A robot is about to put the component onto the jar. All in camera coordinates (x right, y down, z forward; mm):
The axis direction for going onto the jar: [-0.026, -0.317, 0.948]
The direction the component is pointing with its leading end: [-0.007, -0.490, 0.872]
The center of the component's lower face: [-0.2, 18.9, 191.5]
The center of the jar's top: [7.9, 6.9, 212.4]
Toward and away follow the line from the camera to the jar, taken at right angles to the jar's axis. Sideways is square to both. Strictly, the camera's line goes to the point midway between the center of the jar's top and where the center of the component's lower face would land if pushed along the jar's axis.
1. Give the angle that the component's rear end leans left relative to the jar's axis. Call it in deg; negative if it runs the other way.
2
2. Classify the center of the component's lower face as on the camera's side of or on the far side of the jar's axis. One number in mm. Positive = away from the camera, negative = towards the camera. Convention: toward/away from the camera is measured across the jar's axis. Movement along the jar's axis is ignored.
4
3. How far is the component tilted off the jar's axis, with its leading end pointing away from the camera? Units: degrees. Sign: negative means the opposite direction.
-11
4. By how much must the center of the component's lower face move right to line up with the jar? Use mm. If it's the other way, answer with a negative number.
9
